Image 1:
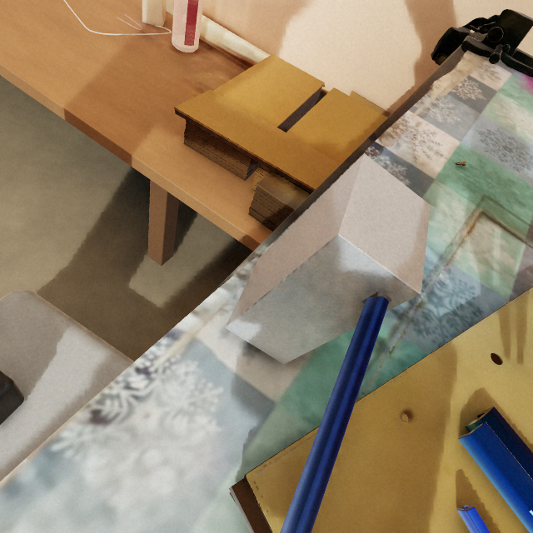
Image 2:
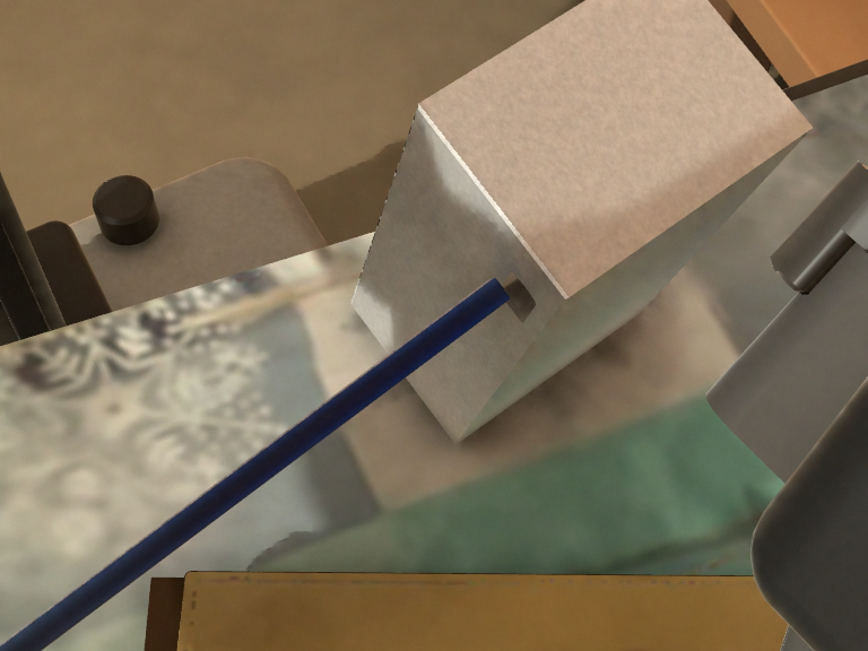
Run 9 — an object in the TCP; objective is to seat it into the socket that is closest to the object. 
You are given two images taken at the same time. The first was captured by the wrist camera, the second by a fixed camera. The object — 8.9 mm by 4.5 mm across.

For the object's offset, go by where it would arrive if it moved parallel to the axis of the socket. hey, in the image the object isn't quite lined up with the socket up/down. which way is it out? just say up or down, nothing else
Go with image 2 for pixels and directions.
up

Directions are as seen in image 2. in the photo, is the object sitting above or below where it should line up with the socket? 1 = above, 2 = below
1

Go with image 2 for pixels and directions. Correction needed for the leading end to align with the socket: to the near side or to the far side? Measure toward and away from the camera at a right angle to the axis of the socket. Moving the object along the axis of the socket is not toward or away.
Far side

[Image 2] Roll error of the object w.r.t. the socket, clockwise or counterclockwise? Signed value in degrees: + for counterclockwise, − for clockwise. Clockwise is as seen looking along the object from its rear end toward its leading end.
-11.0

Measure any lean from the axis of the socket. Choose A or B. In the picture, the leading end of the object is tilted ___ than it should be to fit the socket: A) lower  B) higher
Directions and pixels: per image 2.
B

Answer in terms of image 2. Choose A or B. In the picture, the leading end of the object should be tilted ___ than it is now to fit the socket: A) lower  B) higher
A

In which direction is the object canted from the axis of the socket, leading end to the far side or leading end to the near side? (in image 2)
Near side
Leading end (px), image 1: [378, 299]
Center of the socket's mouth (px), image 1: [376, 300]
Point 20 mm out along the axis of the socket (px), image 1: [368, 341]
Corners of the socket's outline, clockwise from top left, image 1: [360, 301], [380, 290], [393, 300], [373, 310]
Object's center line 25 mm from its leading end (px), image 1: [358, 356]
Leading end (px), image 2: [499, 288]
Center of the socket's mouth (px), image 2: [517, 297]
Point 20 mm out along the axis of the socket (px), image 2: [425, 360]
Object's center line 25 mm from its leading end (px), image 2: [380, 377]
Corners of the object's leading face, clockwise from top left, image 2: [488, 279], [495, 276], [511, 298], [504, 300]
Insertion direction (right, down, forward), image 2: [0.79, -0.53, 0.31]
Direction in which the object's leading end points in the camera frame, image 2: [0.80, -0.60, 0.09]
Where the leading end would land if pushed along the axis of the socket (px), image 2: [514, 279]
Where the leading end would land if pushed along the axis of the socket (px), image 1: [379, 294]

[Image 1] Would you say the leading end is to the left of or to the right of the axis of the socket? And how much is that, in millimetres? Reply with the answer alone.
0.4 mm right
